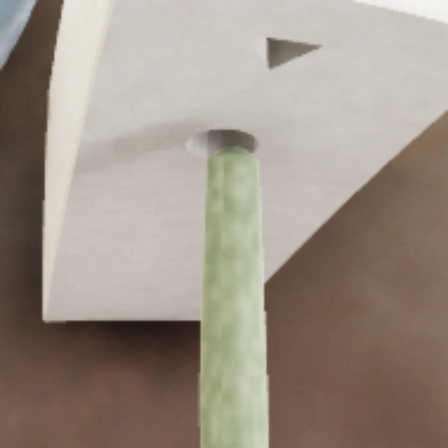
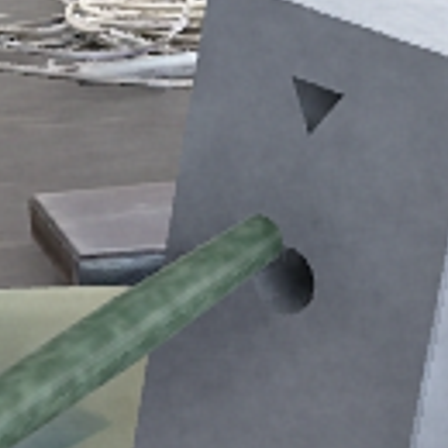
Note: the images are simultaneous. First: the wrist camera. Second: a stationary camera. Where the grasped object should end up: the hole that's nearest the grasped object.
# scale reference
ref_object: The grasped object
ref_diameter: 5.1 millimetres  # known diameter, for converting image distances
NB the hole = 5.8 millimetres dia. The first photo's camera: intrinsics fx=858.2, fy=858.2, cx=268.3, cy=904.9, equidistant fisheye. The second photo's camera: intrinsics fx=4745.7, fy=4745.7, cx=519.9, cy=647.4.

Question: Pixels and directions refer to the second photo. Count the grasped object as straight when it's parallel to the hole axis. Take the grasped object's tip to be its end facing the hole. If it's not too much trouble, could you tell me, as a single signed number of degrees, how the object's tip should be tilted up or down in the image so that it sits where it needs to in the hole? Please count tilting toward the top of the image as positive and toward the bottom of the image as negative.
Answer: -8°

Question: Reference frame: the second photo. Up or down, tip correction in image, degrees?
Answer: Down 8°

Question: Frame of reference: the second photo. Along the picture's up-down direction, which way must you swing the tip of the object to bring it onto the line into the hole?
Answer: Downward

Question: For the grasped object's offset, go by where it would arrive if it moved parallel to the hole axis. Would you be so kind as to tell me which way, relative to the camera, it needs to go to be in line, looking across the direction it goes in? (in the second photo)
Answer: Away from the camera

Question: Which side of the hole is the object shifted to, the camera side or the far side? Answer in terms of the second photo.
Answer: The camera side, 2.4 mm.

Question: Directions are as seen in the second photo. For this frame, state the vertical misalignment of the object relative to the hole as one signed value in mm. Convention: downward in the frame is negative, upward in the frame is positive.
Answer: +4.0 mm

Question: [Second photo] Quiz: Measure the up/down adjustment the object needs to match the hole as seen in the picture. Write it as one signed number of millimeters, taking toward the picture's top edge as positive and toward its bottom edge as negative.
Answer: -4.0 mm

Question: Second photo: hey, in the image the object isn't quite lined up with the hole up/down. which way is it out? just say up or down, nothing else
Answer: up

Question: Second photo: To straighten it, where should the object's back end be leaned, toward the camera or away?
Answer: It should be leaned toward the camera.
